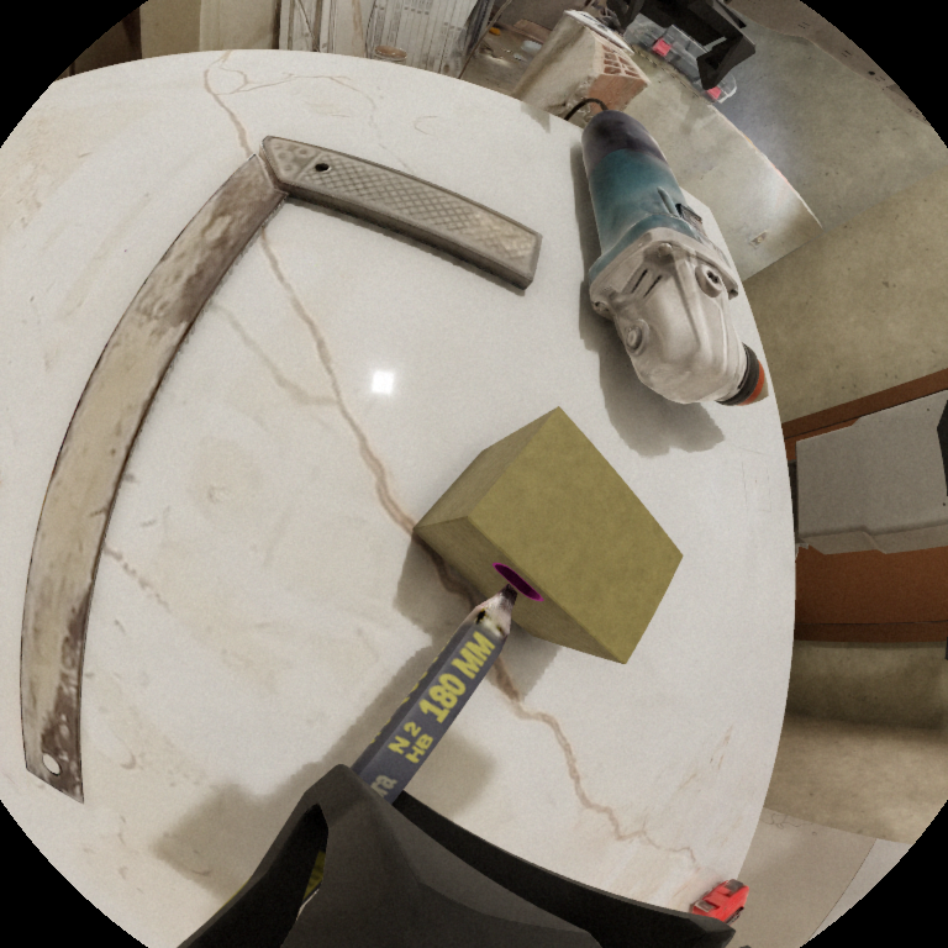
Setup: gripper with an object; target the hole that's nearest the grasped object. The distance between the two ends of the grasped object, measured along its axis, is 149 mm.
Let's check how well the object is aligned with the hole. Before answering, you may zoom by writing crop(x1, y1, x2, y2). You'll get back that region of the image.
crop(370, 510, 570, 710)
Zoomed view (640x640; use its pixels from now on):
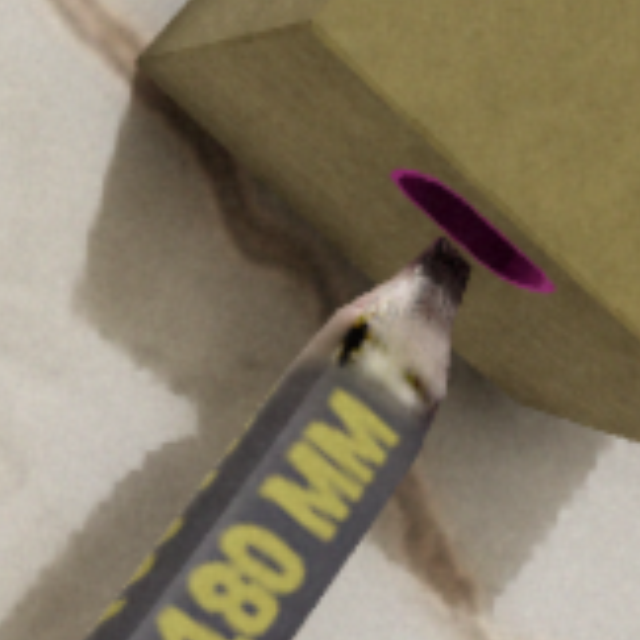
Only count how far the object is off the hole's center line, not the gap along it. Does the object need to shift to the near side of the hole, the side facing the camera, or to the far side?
near
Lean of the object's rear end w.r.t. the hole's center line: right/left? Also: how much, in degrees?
Right, 3°
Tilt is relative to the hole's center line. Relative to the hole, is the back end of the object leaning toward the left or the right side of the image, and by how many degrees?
Toward the right side, 3 degrees
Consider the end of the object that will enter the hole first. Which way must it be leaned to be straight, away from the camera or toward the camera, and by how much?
Toward the camera, 16°
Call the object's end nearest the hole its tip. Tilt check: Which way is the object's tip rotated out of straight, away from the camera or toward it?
The tip is rotated 16° away from the camera.
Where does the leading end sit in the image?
(454, 253)
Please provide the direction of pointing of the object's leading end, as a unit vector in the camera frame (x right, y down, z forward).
[0.53, -0.57, 0.63]
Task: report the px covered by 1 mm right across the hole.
11.1
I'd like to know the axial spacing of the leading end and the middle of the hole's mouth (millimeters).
1.5 mm
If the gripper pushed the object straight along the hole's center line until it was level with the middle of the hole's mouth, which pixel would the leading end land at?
(464, 240)
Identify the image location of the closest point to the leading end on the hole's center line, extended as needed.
(462, 245)
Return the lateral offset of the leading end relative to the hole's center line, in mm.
4.0 mm
